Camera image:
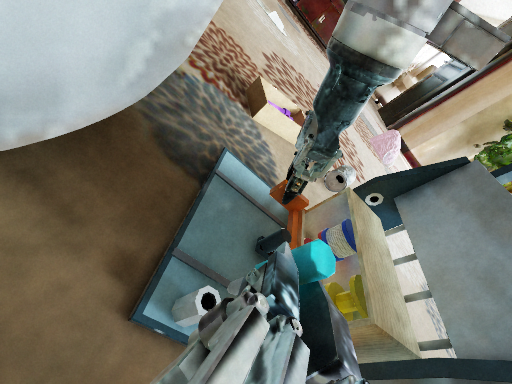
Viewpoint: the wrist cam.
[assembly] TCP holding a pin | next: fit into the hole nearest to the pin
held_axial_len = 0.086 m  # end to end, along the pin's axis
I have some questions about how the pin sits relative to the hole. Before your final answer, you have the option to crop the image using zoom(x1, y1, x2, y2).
zoom(180, 240, 280, 340)
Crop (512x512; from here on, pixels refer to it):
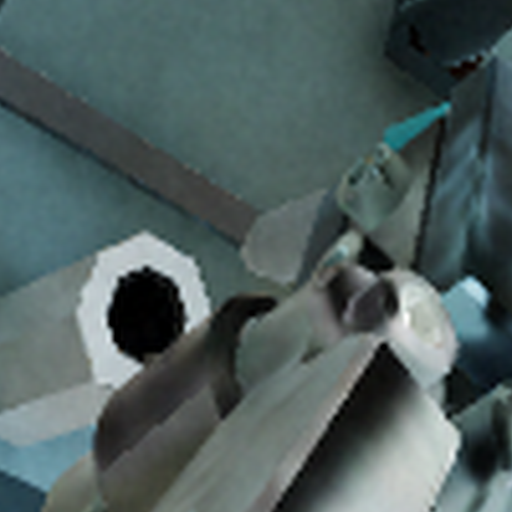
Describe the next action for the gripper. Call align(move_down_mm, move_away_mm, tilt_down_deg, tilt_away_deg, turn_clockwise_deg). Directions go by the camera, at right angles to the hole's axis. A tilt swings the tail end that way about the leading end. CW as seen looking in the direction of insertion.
align(2.3, -3.0, -2, 9, 0)
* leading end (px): [258, 252]
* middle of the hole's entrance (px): [147, 315]
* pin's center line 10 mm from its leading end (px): [295, 239]
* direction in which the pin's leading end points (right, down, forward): [-0.57, 0.45, 0.68]
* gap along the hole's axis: 24 mm
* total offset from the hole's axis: 4 mm
